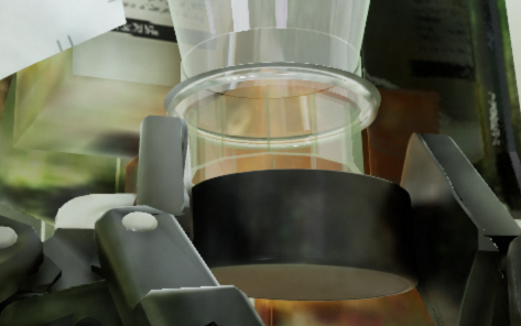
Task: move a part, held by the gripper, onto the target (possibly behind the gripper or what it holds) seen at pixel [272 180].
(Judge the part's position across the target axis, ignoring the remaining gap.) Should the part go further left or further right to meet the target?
left
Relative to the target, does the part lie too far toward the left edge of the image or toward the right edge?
It lies too far toward the right edge.
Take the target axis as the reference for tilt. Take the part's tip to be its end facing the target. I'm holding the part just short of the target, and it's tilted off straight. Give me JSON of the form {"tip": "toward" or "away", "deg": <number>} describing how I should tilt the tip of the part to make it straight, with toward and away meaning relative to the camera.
{"tip": "away", "deg": 2}
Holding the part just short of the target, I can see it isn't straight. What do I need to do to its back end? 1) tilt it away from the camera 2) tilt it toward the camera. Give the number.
2
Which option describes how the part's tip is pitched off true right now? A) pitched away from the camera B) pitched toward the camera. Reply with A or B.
B
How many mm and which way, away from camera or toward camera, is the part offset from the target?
11 mm toward the camera.
